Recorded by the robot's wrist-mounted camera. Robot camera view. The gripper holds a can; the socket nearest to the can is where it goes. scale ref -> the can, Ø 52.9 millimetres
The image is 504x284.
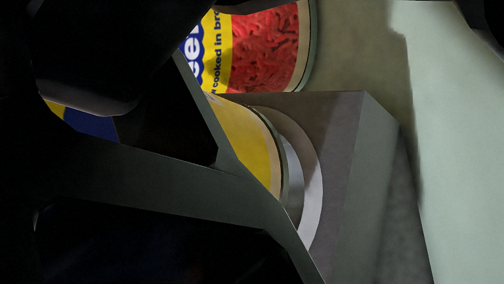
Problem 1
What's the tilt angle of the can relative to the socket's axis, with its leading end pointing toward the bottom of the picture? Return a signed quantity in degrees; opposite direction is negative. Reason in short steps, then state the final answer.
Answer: Leading end at (214, 186)
10 mm back along its center line: (192, 182)
If it were straight, that would be at (193, 178)
The difference has a component of 4.5 px toward the bottom of the picture
At about 3.49 px/mm, that's 4.5 / 3.49 = 1.3 mm
Its rear end leans asin(1.3 / 10) = 7° that way, so its leading end points toward the top of the picture
Answer: -7
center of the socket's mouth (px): (229, 203)
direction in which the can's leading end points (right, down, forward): [0.59, 0.19, 0.79]
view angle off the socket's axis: 39 deg
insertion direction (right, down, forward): [0.56, 0.32, 0.77]
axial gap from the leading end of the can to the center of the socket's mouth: 8.2 mm
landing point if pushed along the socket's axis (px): (230, 193)
